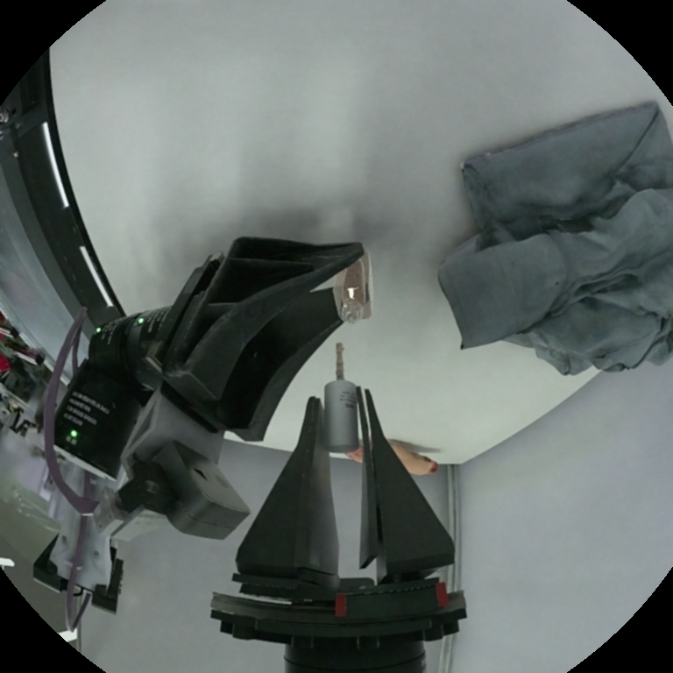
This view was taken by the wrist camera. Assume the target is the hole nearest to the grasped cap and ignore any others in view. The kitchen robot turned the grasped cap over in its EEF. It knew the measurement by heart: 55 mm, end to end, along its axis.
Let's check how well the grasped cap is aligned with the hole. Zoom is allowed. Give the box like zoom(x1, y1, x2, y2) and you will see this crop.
zoom(300, 290, 400, 390)
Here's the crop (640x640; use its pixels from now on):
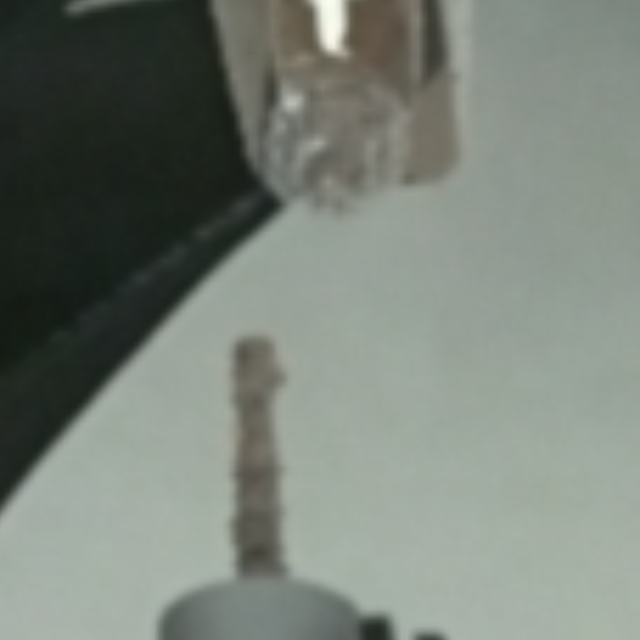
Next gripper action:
Swing the grasped cap's back end 5° to the left, pivoting on its leading end. Move the grasped cap 5.3 mm to the right and 2.5 mm toward the viewer. Then push it straight in.
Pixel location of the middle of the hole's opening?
(334, 182)
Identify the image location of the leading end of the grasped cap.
(255, 340)
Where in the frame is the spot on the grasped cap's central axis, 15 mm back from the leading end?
(258, 502)
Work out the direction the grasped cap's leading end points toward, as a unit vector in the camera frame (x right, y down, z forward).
[-0.01, -0.79, 0.62]
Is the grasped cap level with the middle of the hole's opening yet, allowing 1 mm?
no
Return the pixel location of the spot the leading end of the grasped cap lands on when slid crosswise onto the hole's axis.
(324, 326)
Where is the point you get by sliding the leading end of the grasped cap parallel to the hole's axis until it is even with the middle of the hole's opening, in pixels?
(269, 197)
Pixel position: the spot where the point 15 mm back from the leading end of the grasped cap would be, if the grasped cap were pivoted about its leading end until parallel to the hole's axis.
(239, 499)
